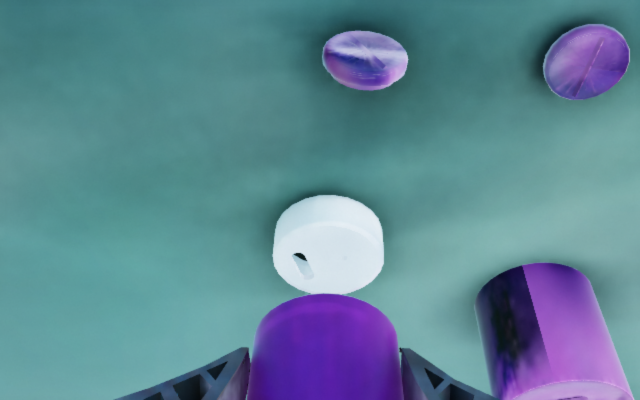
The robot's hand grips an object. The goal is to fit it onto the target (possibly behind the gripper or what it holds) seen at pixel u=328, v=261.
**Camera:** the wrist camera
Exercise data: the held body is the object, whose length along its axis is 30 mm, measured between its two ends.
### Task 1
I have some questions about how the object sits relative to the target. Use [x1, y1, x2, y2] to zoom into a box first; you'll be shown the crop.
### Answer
[170, 130, 440, 400]
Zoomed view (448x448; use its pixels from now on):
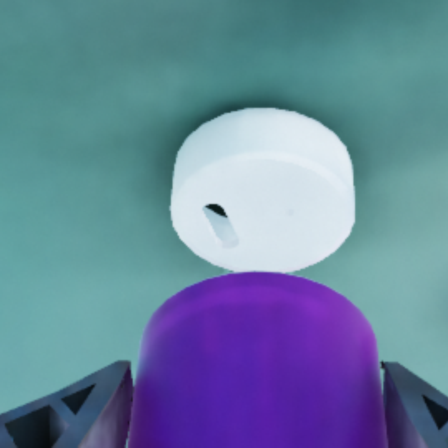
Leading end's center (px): [258, 353]
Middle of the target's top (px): [263, 218]
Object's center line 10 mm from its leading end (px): [257, 426]
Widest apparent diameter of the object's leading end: 237 px
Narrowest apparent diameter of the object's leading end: 156 px
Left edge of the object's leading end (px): [139, 352]
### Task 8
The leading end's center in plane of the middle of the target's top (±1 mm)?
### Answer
No
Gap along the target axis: 17.1 mm
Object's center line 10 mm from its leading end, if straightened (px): [257, 430]
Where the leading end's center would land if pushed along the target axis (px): [259, 239]
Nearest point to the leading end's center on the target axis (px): [262, 331]
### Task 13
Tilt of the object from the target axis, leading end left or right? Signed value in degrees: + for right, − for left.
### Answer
0
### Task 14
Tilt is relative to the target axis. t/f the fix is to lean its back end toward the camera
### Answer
false
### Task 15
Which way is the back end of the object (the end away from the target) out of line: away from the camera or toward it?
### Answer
Toward it
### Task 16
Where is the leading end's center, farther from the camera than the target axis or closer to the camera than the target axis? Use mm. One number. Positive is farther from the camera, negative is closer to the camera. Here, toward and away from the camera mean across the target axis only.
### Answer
+4.1
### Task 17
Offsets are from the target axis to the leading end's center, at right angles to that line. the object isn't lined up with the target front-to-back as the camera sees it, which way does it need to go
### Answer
forward, toward the camera
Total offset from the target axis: 4.2 mm
